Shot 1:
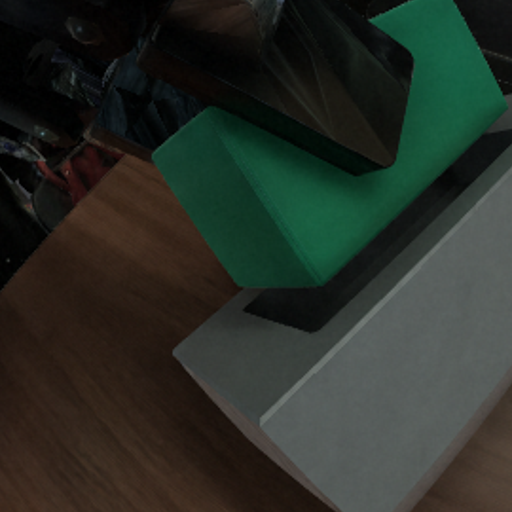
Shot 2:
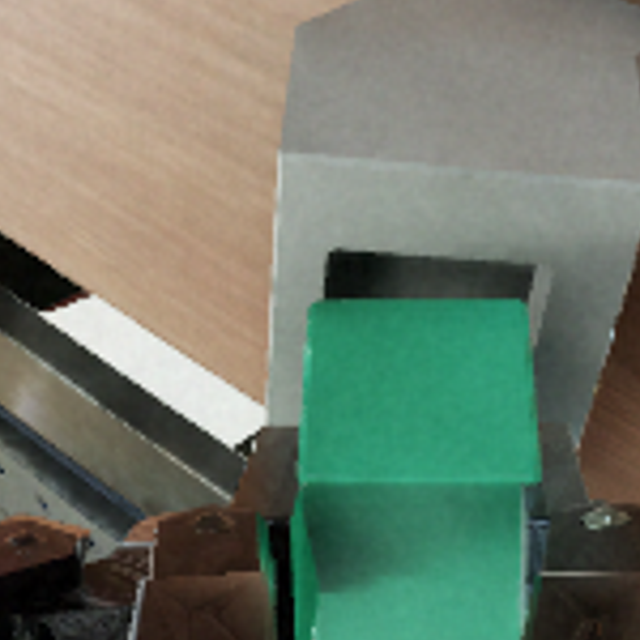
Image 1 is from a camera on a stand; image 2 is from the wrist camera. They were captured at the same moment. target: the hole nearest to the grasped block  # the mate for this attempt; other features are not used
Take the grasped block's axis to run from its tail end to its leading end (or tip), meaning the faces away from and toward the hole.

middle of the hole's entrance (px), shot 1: (390, 214)
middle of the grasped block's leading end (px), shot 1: (384, 191)
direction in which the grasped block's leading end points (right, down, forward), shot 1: [0.48, 0.82, 0.31]
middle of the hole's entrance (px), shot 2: (416, 406)
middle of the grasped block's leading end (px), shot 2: (417, 436)
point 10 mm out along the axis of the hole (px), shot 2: (415, 461)
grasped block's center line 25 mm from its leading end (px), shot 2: (416, 586)
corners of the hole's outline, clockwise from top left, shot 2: (326, 247), (555, 266), (487, 530), (302, 517)
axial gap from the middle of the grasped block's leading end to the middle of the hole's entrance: 4 mm
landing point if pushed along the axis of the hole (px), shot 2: (417, 414)
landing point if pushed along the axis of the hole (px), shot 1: (395, 209)
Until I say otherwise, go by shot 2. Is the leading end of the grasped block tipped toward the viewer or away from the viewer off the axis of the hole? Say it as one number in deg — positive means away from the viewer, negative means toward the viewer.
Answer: -1
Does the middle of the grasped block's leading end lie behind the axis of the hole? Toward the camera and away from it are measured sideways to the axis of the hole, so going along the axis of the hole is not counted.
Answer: yes
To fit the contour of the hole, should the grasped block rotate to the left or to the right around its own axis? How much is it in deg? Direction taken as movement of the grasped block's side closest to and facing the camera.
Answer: right, 6°
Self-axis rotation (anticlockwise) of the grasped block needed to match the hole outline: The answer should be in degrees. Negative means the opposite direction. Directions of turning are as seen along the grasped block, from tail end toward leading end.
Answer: -6
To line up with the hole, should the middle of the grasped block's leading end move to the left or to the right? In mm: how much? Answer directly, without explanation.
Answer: 0 mm
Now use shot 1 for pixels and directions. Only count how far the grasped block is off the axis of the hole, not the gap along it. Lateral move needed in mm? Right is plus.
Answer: -1 mm
